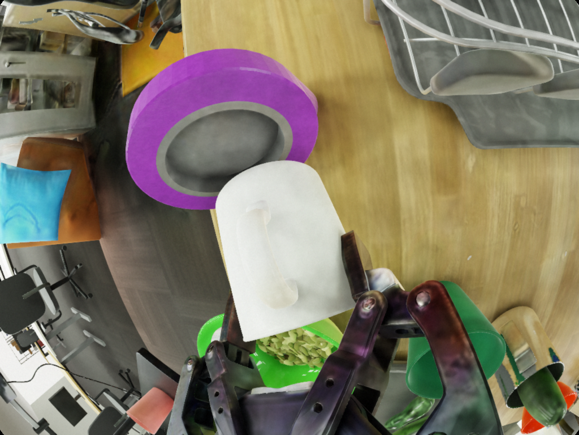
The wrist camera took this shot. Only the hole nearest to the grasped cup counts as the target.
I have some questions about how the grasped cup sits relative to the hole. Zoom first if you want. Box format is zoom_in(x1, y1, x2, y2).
zoom_in(40, 50, 360, 370)
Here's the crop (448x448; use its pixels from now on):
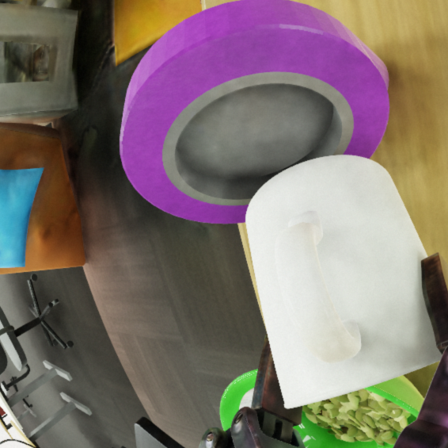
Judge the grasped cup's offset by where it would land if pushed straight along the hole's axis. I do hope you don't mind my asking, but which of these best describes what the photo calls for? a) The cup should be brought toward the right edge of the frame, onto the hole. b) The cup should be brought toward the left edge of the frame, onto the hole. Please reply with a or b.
b
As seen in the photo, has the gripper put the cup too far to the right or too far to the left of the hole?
It has put it too far to the right.
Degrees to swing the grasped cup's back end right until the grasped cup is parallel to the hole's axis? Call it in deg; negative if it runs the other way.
1
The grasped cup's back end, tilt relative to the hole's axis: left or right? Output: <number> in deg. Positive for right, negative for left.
-1
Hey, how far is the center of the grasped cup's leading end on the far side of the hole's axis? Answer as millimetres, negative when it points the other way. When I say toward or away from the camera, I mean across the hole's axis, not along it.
29
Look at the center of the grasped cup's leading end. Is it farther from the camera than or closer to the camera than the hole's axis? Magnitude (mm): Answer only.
Farther, 29 mm
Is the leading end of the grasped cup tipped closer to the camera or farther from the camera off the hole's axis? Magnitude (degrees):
0°
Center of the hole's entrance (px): [260, 150]
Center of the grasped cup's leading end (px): [317, 196]
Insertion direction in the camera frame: [-0.32, -0.86, 0.40]
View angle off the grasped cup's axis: 59°
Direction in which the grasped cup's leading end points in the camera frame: [-0.30, -0.86, 0.40]
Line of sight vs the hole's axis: 49°
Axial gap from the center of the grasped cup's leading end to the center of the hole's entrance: 11 mm
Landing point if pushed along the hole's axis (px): [310, 176]
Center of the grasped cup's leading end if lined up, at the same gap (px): [265, 172]
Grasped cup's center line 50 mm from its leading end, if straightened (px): [353, 299]
